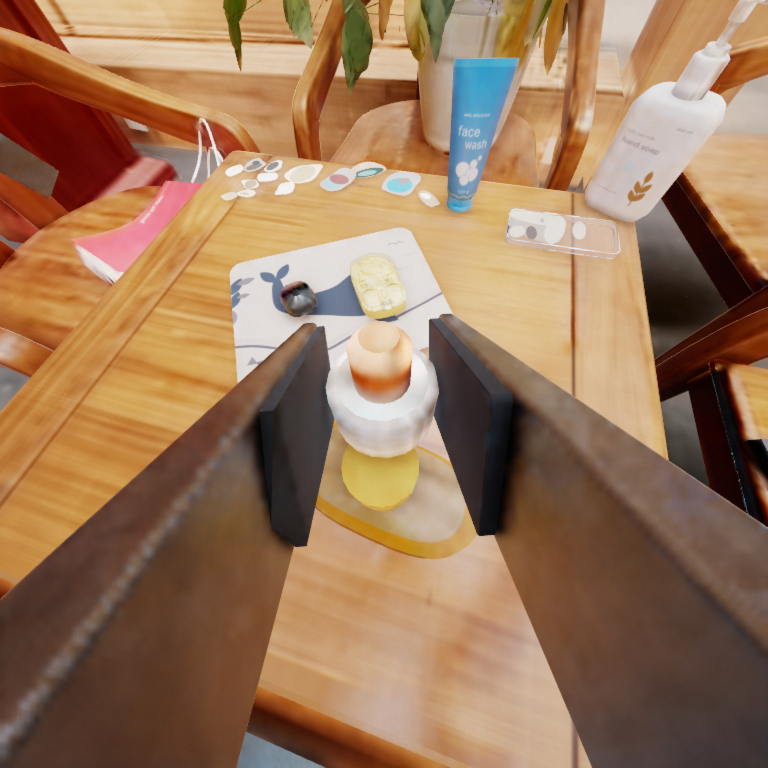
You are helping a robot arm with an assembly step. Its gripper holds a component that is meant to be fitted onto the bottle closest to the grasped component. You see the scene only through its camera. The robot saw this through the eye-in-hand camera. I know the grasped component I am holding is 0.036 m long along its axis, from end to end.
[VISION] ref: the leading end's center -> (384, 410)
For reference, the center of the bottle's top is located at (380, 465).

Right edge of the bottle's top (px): (418, 459)
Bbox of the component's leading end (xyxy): [336, 371, 432, 457]
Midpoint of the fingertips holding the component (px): (380, 366)
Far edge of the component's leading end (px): (377, 371)
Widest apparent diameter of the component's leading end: 96 px
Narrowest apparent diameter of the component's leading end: 86 px
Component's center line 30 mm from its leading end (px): (379, 353)
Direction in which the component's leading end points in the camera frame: [0.04, 0.53, 0.85]
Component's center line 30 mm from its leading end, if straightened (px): (379, 363)
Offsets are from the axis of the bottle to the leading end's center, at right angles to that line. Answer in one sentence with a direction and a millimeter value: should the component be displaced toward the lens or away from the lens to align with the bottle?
It should be displaced 15.3 mm toward the lens.
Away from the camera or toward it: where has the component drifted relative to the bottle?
Away from it
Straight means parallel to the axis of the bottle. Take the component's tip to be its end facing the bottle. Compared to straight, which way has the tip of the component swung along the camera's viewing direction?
Toward the camera
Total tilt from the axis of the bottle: 5.6°
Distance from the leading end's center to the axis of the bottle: 15.8 mm
